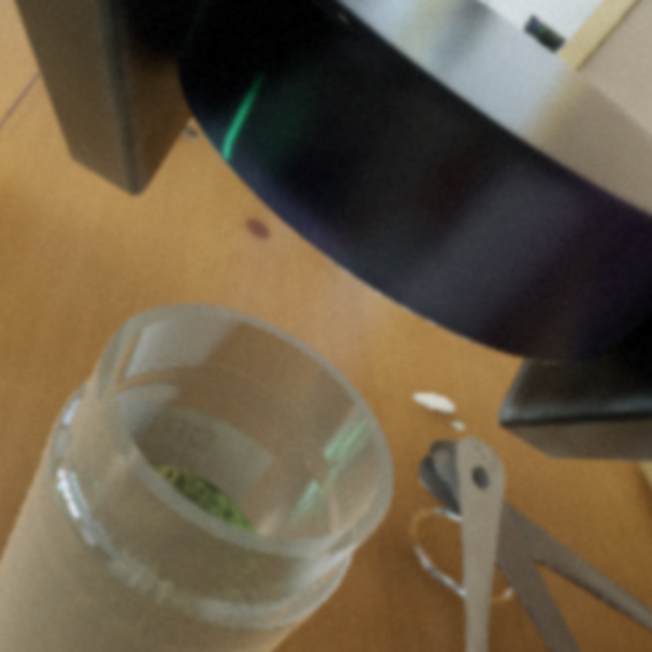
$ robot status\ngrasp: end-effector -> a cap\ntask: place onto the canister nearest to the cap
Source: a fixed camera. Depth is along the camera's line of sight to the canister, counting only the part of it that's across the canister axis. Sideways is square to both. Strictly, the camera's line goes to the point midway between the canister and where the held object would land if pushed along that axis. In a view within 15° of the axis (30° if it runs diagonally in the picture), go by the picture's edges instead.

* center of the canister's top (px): (257, 415)
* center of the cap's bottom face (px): (413, 182)
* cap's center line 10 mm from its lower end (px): (484, 77)
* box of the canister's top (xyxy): [95, 304, 393, 557]
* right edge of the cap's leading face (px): (614, 323)
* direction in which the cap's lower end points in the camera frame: [-0.47, 0.64, 0.61]
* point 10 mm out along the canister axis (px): (296, 357)
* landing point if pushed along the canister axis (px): (251, 423)
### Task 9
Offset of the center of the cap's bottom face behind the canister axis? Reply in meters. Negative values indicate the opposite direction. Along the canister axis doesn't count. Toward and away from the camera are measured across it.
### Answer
-0.0019
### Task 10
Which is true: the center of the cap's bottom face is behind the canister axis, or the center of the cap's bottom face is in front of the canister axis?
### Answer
in front
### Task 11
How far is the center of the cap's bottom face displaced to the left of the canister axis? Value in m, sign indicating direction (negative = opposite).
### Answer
0.0001
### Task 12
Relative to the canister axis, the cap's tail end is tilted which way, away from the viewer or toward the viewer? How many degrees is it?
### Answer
toward, 1 degree
